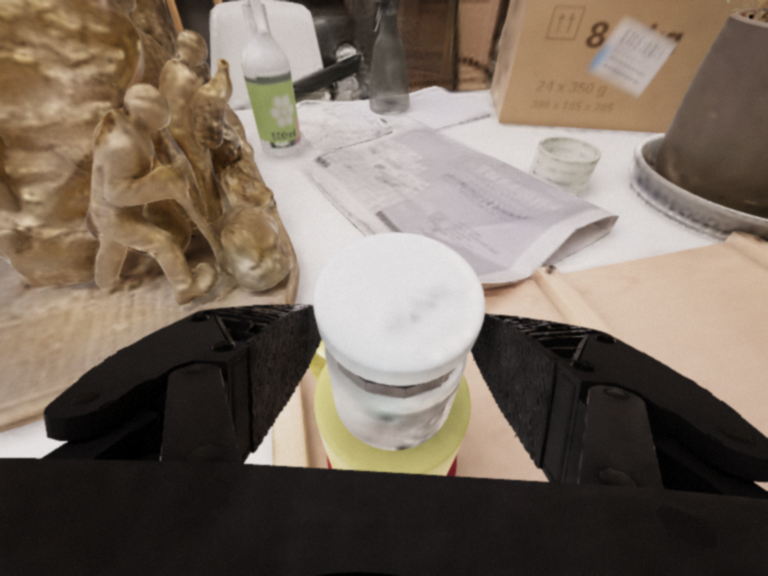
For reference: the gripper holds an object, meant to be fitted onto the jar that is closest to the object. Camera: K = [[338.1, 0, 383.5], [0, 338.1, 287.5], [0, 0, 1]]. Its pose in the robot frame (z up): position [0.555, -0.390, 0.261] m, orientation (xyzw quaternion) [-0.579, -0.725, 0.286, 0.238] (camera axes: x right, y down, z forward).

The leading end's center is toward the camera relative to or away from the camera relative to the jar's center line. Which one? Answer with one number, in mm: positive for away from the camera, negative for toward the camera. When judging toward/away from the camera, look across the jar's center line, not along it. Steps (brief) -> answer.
Leading end at [397, 307], jar at [397, 325]
Gap along the axis ≈ 9.7 mm
Pushed straight on, it lands at [396, 323]
Its miss has a component of 1.6 px away from the camera
Scale that way ≈ 2.05 px/mm
Offset = 1.6 / 2.05 = 0.8 mm
Answer: +0.8
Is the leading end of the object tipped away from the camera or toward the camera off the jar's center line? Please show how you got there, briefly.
If it were straight, the object would be seen about 40° from end-on
It's seen about 34° from end-on
Its upper end leans 40 - 34 = 6° toward the camera, so its leading end points away from the camera
Answer: away
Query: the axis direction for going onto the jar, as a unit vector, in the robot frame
[0.00, 0.00, -1.00]
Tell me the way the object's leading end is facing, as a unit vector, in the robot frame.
[-0.10, -0.03, -0.99]
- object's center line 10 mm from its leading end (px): [399, 291]
